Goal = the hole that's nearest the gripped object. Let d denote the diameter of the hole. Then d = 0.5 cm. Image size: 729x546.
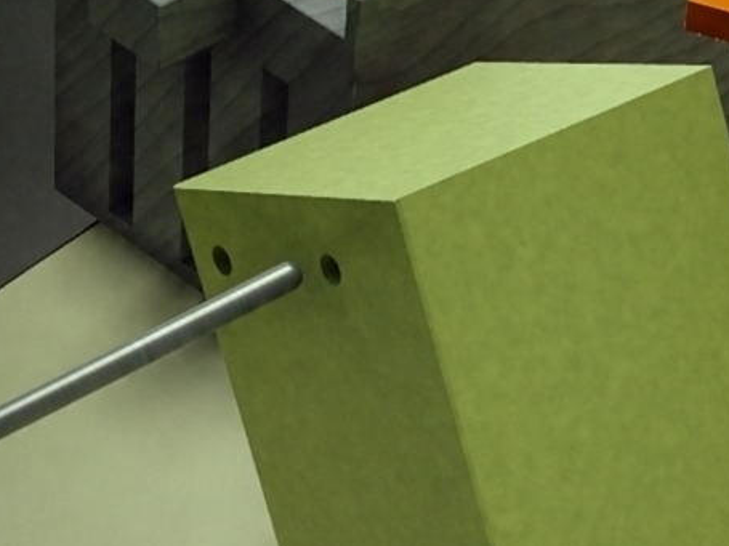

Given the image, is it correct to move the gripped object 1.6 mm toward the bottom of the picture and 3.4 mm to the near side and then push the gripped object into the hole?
Not yet. Swing the gripped object's rear end 3 degrees toward the top of the picture and 9 degrees to the near side, pivoting on its leading end. Then make that move, and slide it straight in.
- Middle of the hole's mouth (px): [330, 269]
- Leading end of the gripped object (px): [300, 270]
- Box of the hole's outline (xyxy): [320, 253, 341, 286]
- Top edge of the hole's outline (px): [323, 254]
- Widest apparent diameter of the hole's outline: 34 px
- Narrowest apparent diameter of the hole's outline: 17 px
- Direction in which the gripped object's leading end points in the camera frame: [0.81, -0.43, 0.40]
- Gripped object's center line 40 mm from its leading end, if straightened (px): [74, 367]
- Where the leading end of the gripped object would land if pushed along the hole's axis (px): [315, 264]
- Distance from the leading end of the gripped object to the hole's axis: 3.8 mm
